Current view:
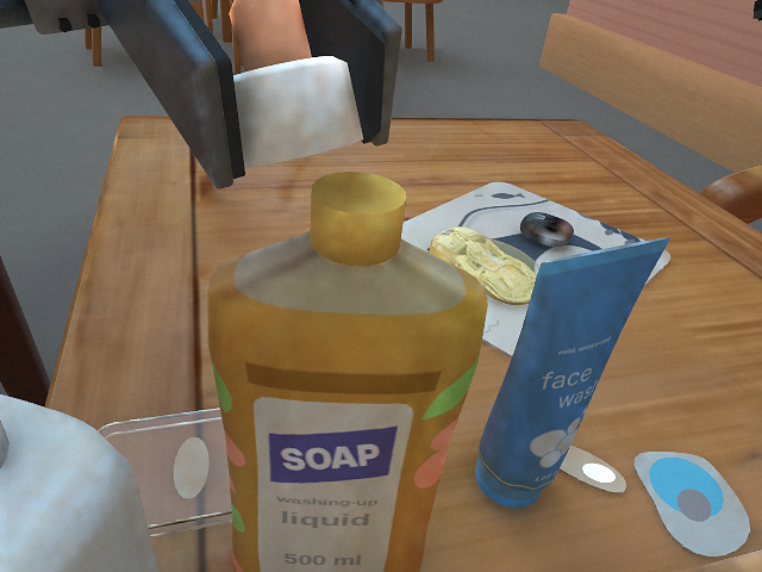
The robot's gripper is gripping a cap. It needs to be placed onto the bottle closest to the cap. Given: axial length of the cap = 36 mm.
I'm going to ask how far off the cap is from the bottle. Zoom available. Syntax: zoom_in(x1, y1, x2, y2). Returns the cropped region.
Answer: zoom_in(140, 0, 520, 380)
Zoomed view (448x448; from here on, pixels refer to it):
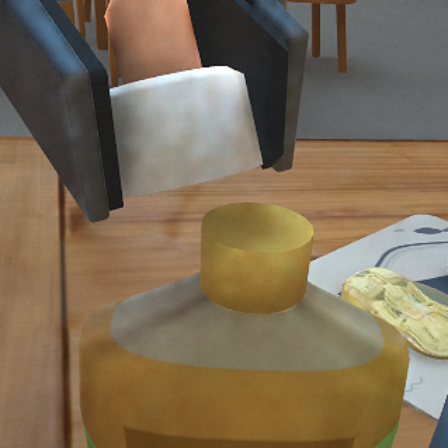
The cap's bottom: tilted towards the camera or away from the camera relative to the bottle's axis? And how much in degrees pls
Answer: 17° towards
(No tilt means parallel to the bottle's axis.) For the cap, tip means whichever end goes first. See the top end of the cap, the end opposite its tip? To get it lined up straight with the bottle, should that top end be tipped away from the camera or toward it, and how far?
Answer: Toward the camera, 17 degrees.
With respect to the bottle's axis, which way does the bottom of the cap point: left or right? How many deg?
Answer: 16° right
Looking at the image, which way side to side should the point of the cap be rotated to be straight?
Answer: Left
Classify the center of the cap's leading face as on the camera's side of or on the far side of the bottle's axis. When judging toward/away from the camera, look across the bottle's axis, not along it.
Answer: camera's side
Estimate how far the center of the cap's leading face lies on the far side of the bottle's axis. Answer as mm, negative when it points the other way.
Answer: -5.1
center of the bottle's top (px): (258, 225)
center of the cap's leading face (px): (188, 179)
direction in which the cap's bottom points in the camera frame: [0.21, 0.92, 0.32]
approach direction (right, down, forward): [-0.10, 0.81, 0.57]
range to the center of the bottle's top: 14.6 cm
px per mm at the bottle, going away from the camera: 2.0
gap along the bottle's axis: 11.6 mm
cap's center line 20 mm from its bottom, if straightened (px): (190, 77)
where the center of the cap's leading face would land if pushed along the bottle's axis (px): (188, 231)
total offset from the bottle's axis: 15.9 mm
